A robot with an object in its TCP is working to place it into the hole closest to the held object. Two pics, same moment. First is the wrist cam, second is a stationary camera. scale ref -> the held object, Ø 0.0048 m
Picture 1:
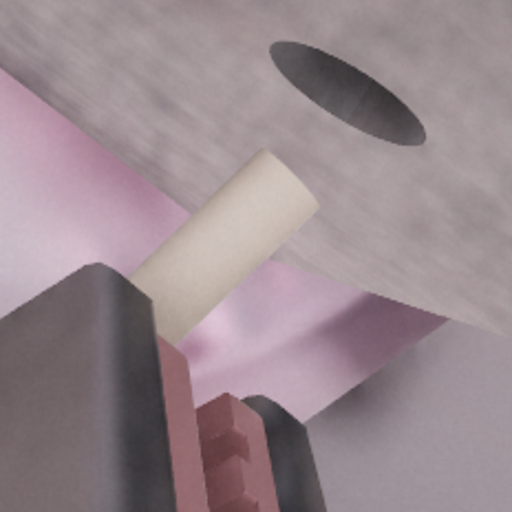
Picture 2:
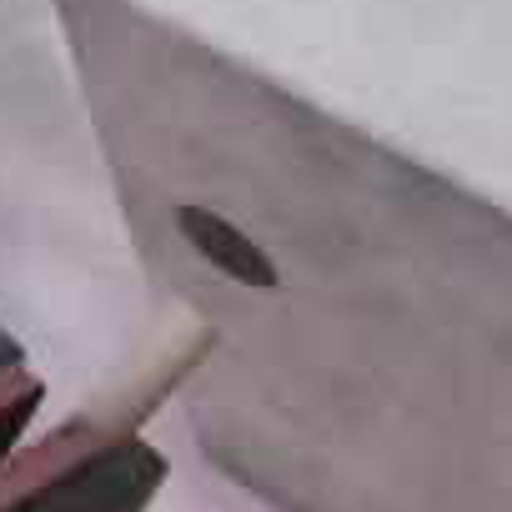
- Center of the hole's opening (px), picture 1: (346, 94)
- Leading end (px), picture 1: (289, 178)
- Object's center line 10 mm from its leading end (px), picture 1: (164, 298)
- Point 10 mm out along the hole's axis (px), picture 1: (250, 242)
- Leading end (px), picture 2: (198, 316)
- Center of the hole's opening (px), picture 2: (224, 246)
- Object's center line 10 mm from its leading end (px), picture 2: (109, 416)
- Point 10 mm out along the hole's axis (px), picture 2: (147, 347)
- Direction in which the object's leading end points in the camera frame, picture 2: [0.65, -0.70, 0.28]
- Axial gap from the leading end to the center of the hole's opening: 5.3 mm
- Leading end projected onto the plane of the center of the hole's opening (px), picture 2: (237, 264)
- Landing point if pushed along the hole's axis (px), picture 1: (338, 103)
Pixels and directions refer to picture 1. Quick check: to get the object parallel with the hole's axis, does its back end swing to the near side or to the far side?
Near side
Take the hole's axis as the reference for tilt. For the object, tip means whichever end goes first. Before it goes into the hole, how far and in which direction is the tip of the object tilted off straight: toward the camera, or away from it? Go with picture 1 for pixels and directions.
5° toward the camera
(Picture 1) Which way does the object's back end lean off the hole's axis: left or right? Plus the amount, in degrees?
Left, 13°
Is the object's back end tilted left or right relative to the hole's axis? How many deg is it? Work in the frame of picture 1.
Left, 13°
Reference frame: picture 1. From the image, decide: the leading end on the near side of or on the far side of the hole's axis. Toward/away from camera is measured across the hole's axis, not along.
Far side
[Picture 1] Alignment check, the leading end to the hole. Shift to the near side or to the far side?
Near side
